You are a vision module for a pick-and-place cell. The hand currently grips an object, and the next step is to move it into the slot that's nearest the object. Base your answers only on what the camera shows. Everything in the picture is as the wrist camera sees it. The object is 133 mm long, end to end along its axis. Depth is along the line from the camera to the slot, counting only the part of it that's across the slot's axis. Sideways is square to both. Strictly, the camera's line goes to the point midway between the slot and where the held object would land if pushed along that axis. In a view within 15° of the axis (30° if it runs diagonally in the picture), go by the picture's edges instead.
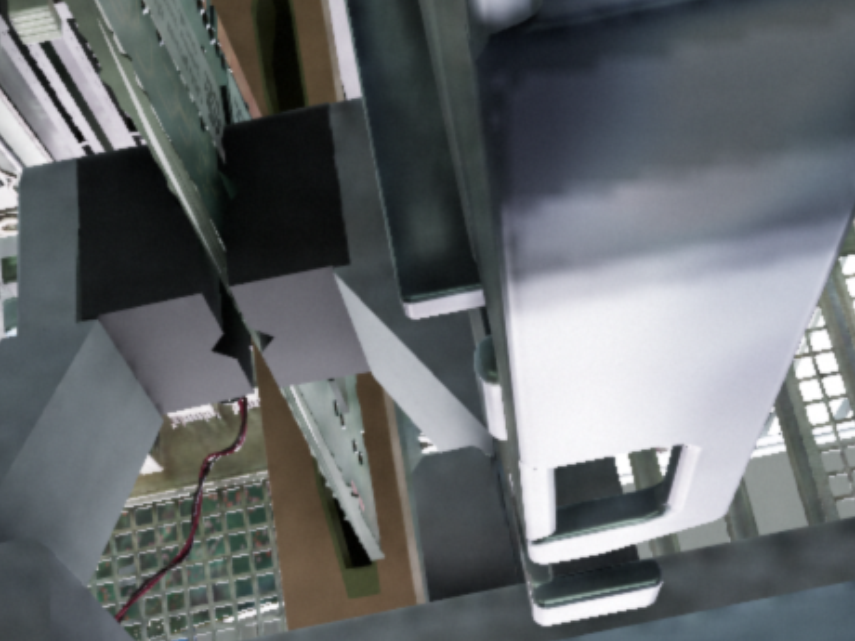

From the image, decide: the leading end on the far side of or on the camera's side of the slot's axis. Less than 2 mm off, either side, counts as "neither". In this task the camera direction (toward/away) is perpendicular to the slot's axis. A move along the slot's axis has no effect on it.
camera's side
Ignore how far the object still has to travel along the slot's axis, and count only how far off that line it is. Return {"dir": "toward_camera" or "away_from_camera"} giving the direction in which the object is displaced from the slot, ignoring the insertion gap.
{"dir": "toward_camera"}
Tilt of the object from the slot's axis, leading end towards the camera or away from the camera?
towards
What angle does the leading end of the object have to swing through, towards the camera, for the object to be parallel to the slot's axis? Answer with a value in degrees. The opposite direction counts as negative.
-8
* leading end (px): (361, 442)
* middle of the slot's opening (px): (333, 439)
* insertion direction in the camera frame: [0.08, 0.43, 0.90]
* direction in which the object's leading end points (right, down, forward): [0.13, 0.53, 0.84]
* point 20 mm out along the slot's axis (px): (311, 396)
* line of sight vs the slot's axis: 16 degrees
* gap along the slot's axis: 4.5 mm
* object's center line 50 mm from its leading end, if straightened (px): (301, 312)
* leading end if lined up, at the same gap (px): (329, 430)
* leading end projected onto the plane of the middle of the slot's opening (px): (365, 450)
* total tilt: 8 degrees
